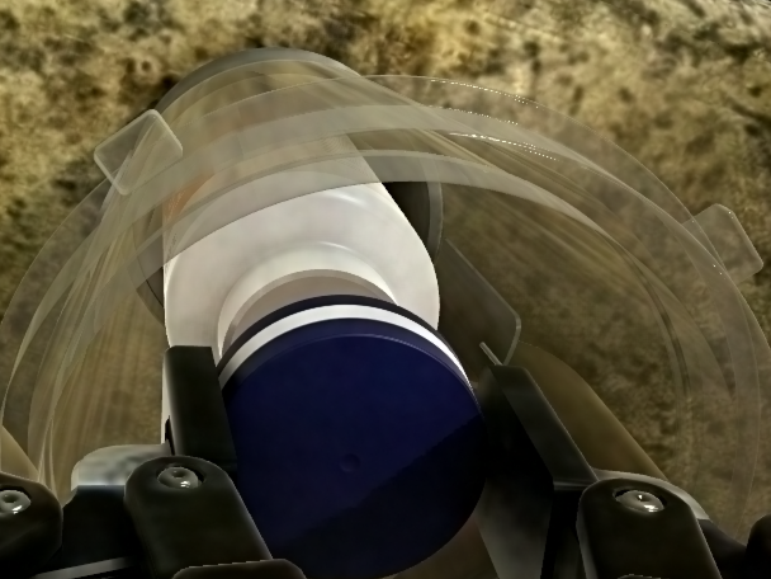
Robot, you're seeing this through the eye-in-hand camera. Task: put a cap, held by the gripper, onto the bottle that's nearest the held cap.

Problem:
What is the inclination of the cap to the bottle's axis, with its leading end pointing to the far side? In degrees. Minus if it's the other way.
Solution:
0

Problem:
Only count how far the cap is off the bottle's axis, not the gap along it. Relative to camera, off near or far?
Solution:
Far

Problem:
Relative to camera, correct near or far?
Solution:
Near
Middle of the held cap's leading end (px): [336, 418]
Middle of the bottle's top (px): [317, 360]
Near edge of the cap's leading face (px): [297, 299]
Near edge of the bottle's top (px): [289, 273]
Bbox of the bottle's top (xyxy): [221, 268, 414, 447]
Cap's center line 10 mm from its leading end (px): [346, 451]
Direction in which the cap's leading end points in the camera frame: [0.00, -0.29, 0.96]
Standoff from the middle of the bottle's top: 17.9 mm
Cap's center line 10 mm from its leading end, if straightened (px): [346, 451]
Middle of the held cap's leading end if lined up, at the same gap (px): [333, 409]
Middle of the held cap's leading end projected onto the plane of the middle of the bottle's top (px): [319, 369]
